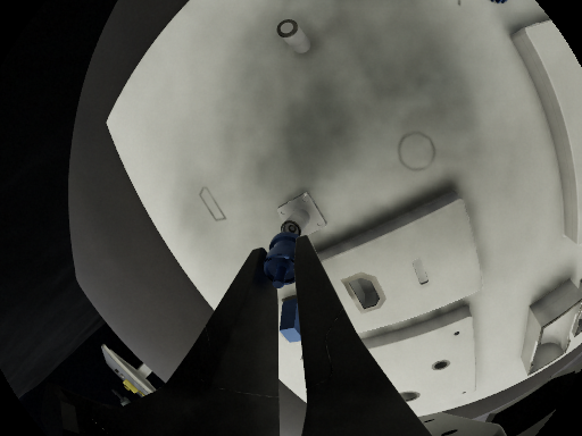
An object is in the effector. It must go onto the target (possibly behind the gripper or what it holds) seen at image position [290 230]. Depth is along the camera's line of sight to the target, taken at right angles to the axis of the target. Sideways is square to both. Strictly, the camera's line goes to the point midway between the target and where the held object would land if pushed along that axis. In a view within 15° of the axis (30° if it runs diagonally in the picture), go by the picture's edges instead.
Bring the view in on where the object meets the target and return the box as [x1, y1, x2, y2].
[240, 190, 360, 310]
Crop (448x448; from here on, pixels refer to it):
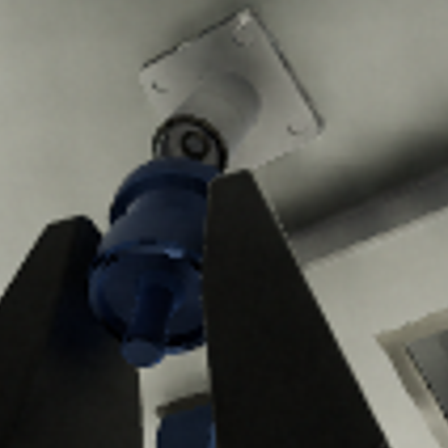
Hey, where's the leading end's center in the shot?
(181, 215)
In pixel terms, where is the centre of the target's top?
(188, 154)
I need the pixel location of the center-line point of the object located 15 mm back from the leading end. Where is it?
(156, 301)
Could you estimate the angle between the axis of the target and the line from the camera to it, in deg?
31
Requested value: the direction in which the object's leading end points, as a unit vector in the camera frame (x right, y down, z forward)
[0.14, -0.41, 0.90]
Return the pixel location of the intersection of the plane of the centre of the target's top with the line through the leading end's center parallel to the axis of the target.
(188, 204)
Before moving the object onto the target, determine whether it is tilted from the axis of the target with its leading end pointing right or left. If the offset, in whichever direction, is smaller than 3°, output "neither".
Left
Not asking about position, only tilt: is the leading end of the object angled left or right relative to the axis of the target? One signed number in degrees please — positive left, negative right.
10
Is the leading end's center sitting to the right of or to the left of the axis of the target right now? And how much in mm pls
3.2 mm right
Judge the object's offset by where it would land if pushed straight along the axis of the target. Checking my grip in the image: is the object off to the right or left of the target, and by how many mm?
Right, 3.2 mm
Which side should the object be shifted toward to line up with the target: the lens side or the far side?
the lens side
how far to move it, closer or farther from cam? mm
closer, 5.1 mm
